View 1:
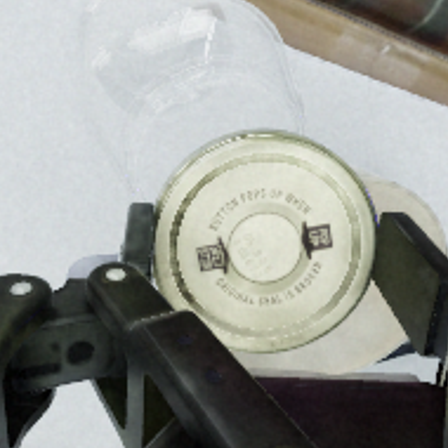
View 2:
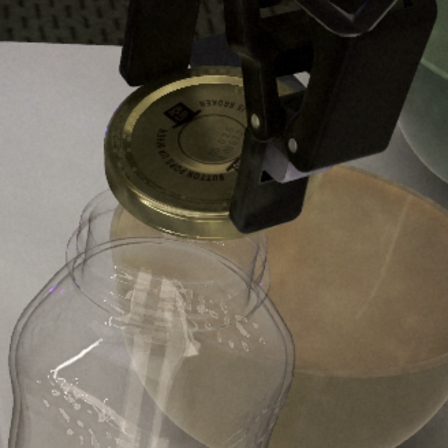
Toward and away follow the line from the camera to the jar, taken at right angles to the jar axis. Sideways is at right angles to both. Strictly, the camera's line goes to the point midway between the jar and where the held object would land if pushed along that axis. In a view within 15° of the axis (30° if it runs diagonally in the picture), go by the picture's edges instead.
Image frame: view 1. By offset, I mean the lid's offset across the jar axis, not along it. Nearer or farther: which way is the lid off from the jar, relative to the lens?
Farther
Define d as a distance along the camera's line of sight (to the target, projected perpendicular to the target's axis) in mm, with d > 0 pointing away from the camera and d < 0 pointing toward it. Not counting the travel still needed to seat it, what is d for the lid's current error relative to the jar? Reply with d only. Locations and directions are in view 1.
19.3
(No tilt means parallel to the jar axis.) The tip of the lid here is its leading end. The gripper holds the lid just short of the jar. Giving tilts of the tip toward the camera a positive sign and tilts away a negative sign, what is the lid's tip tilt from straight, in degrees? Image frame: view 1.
-17°
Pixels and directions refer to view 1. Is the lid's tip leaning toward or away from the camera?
It's leaning away from the camera.
